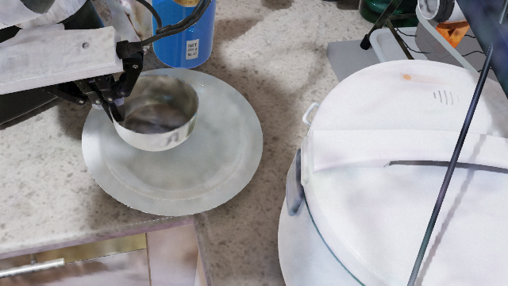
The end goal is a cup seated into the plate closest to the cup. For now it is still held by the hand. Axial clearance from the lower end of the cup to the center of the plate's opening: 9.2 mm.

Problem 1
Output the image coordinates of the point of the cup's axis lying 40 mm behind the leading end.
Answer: (154, 103)
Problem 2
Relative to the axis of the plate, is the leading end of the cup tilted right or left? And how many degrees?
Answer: Right, 2.7°
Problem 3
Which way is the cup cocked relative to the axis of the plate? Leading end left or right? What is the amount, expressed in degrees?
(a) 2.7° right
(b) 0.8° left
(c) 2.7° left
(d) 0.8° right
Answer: a
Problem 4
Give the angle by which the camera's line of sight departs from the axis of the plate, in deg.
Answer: 35.0°
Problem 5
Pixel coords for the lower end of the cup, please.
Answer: (156, 126)
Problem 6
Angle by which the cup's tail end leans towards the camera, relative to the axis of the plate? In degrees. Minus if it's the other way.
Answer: -9.0
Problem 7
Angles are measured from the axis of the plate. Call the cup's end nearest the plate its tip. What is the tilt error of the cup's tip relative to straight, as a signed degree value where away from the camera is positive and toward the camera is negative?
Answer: -9.0°
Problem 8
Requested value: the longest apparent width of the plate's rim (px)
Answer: 159 px
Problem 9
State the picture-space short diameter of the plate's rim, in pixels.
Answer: 129 px
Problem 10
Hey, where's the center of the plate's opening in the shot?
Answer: (174, 135)
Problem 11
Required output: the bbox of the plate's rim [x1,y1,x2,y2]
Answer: [93, 75, 252, 205]
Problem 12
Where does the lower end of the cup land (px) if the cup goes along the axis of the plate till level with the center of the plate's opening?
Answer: (156, 130)
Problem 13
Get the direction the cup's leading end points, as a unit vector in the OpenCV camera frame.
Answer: [-0.07, 0.68, 0.73]
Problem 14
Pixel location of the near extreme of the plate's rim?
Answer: (176, 205)
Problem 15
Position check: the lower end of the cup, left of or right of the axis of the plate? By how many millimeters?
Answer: Left, 23 mm
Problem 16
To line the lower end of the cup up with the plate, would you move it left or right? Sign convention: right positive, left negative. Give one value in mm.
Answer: 23
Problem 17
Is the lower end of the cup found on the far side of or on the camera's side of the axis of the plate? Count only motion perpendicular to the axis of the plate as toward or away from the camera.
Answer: Far side
